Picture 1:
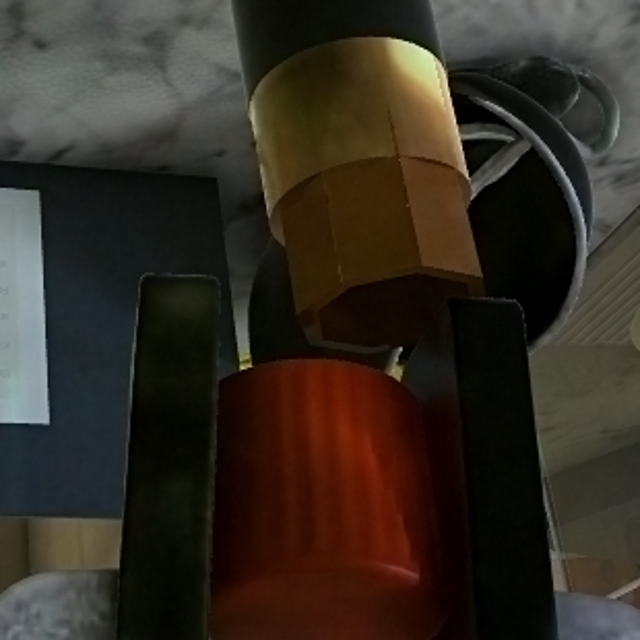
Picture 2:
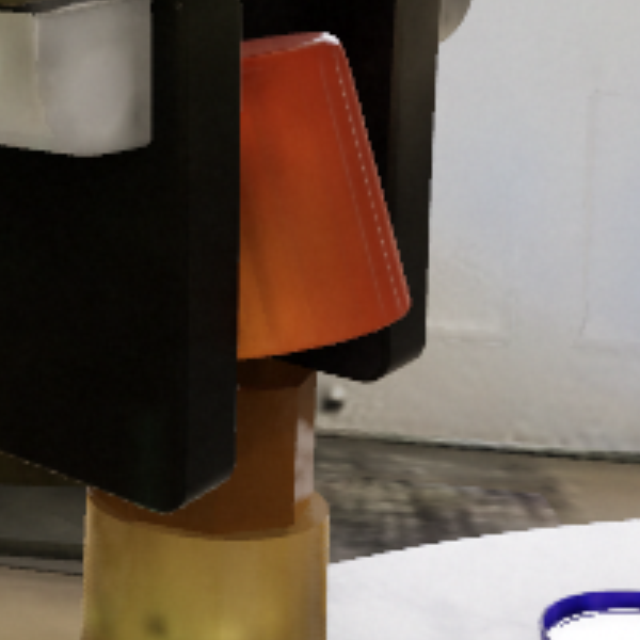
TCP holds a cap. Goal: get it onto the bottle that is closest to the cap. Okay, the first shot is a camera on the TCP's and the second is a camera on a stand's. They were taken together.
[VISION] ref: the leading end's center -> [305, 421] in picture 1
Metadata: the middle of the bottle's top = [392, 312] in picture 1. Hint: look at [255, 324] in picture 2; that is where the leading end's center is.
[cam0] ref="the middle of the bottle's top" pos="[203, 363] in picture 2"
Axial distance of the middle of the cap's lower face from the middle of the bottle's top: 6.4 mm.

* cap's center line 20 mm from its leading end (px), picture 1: [319, 618]
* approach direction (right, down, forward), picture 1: [-0.12, -0.86, 0.50]
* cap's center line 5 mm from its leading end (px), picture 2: [244, 260]
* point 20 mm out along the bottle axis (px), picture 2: [211, 132]
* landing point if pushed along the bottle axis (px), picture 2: [252, 405]
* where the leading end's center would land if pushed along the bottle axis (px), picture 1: [296, 360]
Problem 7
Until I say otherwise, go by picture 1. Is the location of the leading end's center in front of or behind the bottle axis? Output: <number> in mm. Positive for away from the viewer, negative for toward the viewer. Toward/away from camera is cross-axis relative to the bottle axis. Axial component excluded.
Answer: 8
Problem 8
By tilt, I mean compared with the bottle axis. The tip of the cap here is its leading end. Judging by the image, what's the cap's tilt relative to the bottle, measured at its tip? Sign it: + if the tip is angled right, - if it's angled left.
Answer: 4°
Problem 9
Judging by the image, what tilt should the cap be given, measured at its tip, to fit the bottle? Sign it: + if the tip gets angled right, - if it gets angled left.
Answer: -4°
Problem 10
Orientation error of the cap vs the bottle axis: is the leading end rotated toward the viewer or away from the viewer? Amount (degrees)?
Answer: away, 11°
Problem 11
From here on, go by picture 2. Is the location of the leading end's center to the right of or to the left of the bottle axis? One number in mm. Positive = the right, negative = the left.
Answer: 4
